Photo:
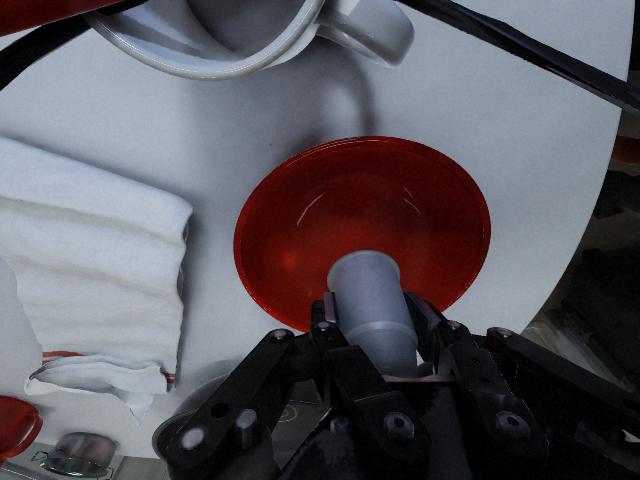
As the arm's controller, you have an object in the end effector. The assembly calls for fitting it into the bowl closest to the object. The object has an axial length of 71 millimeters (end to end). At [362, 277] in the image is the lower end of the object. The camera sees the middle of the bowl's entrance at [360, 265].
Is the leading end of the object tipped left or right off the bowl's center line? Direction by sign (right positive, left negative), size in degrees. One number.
-0.6
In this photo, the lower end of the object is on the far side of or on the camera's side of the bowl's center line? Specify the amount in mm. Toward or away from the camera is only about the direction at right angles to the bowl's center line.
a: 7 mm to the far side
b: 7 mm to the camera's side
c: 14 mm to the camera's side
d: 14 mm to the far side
a
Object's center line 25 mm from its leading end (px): [369, 307]
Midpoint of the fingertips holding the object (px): [366, 305]
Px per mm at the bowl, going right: 1.6
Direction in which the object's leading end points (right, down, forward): [-0.01, -0.57, 0.82]
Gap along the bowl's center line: 4 mm
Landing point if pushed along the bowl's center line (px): [362, 272]
